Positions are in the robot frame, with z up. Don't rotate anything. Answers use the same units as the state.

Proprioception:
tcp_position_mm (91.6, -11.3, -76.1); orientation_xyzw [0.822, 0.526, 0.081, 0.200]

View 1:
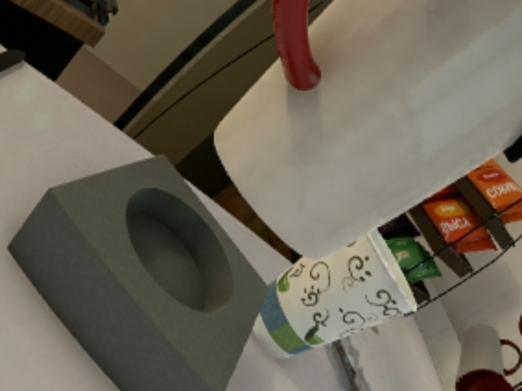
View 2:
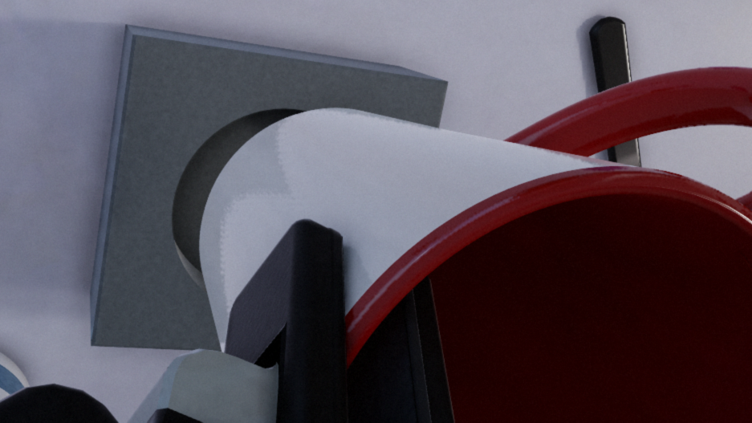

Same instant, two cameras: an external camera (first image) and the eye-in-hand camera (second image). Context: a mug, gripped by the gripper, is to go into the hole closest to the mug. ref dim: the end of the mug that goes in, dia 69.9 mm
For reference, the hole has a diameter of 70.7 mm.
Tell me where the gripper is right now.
(91.6, -11.3, -76.1)

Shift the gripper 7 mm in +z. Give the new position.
(91.6, -11.3, -69.1)
